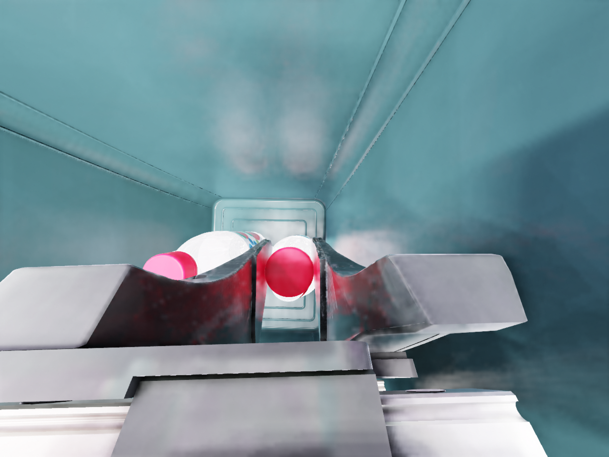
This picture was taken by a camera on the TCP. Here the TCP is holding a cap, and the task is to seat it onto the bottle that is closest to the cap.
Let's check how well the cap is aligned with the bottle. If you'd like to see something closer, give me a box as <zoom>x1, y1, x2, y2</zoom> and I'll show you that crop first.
<zoom>240, 220, 350, 330</zoom>
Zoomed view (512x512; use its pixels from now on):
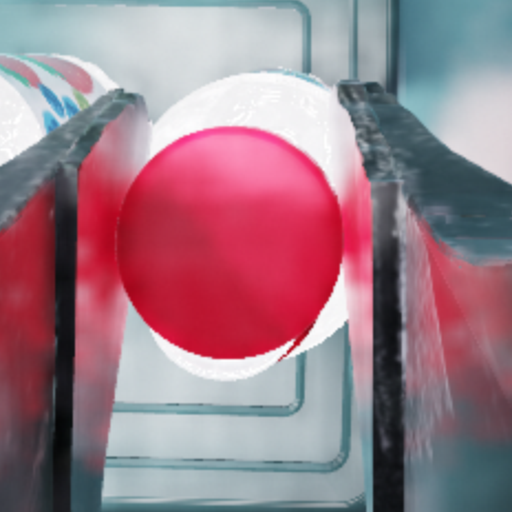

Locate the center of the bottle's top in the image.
[224, 299]

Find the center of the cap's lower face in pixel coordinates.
[237, 232]

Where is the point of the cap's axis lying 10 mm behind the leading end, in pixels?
[230, 239]

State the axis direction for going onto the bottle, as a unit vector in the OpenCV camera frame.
[0.01, 0.02, 1.00]

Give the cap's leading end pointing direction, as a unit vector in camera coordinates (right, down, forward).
[0.02, 0.12, 0.99]

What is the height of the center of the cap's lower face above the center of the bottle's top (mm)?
3

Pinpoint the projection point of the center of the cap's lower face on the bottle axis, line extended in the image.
[222, 304]

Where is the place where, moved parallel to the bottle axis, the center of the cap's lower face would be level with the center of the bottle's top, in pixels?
[238, 228]

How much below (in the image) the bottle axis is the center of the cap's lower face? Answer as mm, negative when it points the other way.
-11

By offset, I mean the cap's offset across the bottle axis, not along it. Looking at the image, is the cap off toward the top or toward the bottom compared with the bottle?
It's off toward the top of the image.

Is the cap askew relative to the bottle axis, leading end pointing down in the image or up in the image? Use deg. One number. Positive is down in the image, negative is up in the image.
5

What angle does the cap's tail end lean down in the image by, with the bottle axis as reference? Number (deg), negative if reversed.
-5

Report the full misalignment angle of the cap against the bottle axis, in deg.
5
